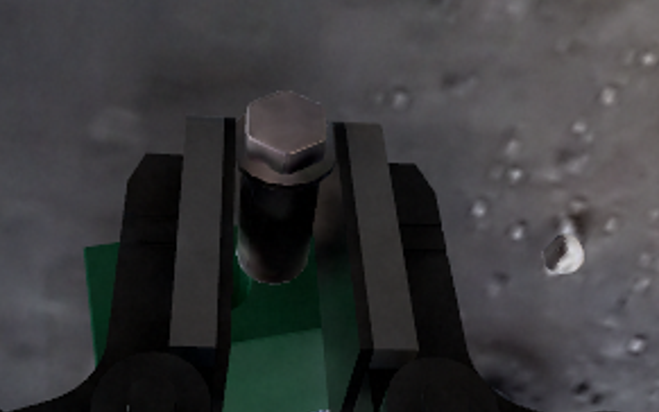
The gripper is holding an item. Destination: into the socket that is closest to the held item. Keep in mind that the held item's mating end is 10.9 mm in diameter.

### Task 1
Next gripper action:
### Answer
Swing the item's back end 3.1° closer to the camera, pivoting on its leading end. Shift the item 0.91 cm left and 0.31 cm farther from the camera. Then push it straight in.
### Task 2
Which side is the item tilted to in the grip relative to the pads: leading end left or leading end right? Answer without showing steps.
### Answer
Right
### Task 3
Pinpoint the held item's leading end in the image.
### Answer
(272, 255)
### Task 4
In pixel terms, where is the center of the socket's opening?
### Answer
(213, 280)
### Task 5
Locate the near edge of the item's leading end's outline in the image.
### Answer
(271, 285)
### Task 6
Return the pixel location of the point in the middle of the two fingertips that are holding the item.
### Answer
(277, 199)
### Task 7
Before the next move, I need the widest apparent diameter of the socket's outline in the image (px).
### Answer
78 px
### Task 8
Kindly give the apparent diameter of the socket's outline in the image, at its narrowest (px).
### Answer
67 px
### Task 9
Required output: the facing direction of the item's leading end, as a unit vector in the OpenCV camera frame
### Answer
[-0.08, 0.68, 0.73]
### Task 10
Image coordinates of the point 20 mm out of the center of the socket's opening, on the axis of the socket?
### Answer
(215, 211)
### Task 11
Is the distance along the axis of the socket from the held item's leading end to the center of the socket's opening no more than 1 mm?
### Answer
No
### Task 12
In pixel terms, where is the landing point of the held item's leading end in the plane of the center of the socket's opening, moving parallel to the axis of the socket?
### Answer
(267, 300)
